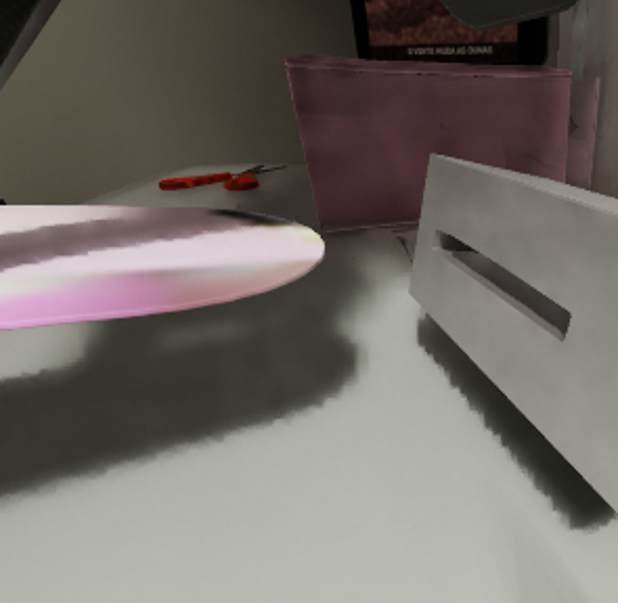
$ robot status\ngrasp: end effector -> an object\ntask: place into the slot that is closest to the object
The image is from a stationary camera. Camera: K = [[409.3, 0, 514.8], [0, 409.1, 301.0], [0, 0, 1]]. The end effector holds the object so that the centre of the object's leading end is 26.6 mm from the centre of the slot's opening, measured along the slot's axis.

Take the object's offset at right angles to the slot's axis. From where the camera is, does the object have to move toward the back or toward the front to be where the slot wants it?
front
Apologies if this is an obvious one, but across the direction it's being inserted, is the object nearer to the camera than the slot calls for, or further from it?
further
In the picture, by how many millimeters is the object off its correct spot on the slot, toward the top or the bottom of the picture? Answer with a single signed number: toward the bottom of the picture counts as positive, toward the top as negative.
-4.3 mm
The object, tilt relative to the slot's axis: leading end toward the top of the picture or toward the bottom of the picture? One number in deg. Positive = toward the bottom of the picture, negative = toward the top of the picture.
-7
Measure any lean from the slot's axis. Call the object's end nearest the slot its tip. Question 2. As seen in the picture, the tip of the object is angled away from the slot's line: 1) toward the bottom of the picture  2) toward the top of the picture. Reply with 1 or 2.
2
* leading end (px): (322, 240)
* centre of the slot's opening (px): (485, 271)
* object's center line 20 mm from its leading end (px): (193, 245)
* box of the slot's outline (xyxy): [432, 229, 570, 339]
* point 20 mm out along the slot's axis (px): (387, 267)
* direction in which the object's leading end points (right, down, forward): [0.81, -0.13, 0.57]
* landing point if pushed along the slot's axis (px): (444, 249)
